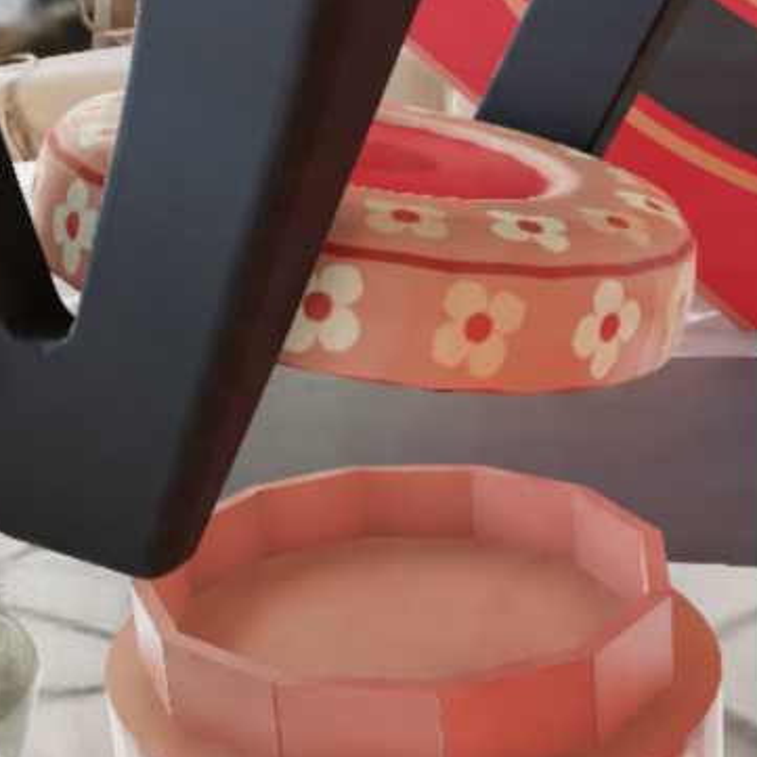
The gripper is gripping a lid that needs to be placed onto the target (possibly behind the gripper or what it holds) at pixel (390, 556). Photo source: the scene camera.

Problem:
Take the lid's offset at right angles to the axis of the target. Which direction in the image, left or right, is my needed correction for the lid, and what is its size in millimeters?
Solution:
Right, 1.7 mm
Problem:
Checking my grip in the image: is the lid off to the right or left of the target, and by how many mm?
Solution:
Left, 1.7 mm
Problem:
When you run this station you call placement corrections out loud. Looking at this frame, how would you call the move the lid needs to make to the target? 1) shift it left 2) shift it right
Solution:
2
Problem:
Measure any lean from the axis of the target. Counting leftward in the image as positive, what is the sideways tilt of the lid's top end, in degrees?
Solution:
-15.2°
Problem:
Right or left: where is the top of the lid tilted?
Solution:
right
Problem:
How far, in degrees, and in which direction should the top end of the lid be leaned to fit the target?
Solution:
15.2° to the left
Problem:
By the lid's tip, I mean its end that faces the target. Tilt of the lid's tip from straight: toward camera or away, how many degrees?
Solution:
Away, 3.7°
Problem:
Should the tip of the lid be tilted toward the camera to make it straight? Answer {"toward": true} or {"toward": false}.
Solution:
{"toward": true}
